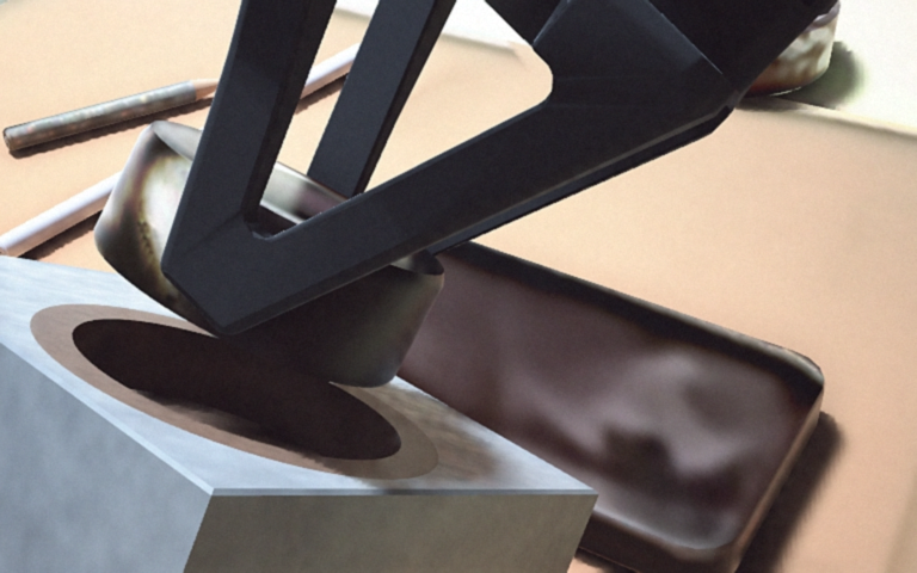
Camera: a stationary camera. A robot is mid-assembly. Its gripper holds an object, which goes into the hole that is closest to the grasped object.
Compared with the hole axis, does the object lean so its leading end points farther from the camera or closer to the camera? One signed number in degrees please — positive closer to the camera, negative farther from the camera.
-2
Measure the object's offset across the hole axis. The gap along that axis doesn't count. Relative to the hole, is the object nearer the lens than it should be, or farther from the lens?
Farther
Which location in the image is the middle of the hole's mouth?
(240,385)
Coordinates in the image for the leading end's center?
(246,304)
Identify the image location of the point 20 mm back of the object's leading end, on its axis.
(301,196)
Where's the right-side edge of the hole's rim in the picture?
(401,441)
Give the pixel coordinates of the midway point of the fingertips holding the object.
(254,288)
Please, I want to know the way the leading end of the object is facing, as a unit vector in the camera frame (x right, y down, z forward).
[-0.47, 0.87, 0.15]
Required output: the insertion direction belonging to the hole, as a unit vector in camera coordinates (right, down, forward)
[-0.36, 0.92, 0.13]
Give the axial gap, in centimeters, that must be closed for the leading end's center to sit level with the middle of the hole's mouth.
1.13 cm
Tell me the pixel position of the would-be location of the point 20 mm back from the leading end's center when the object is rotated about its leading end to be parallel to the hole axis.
(288,190)
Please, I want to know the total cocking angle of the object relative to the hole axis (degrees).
7 degrees
